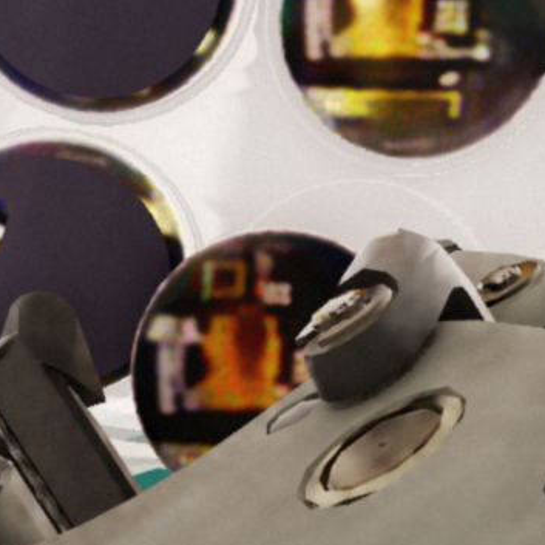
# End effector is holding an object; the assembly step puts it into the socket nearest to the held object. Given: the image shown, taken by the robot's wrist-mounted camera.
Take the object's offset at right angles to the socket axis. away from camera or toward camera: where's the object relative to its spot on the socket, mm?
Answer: away from camera, 0.9 mm
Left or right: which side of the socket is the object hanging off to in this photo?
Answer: left
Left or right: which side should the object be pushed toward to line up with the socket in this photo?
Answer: right
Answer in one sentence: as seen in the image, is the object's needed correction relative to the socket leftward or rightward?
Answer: Its needed correction is rightward.
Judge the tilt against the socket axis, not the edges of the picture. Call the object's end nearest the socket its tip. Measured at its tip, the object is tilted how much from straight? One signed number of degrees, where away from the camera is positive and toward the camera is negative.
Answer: +9°
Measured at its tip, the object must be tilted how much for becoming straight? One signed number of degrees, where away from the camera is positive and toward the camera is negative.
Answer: -9°
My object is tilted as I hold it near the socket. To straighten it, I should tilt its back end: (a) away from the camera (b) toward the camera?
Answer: a
